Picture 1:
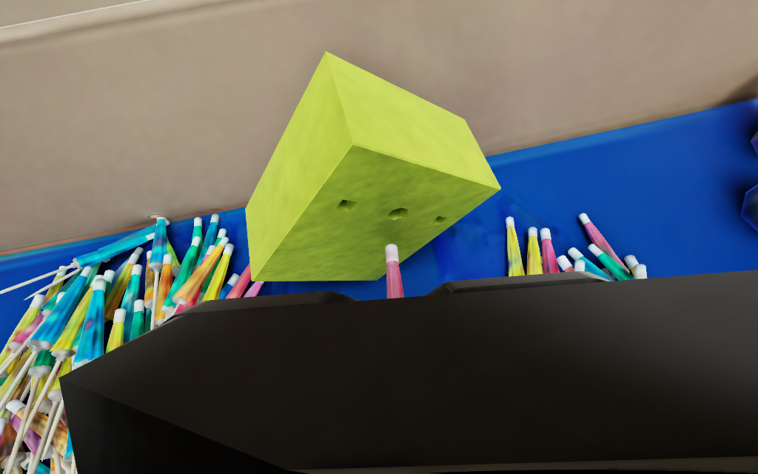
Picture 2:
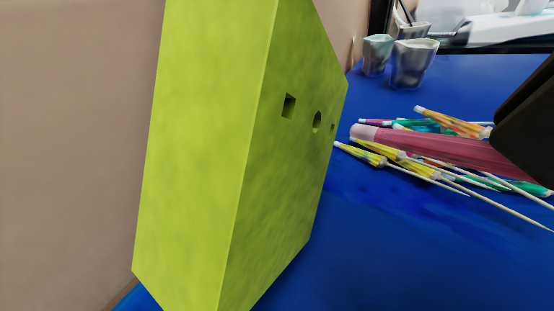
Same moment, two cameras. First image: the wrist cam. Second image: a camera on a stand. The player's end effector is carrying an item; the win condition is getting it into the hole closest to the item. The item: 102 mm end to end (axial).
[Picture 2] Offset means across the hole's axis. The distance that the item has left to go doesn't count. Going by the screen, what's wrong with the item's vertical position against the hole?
It's low

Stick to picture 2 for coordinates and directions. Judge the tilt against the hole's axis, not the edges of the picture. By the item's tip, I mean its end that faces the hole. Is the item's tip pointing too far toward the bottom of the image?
No

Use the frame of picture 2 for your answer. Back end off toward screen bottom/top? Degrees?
Toward screen bottom, 1.7°

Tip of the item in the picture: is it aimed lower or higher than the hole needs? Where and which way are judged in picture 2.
higher

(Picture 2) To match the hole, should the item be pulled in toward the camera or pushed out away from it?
Pushed out

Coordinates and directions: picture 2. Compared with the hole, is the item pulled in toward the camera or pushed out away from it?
Pulled in

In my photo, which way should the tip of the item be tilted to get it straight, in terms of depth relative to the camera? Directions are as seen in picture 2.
Toward the camera
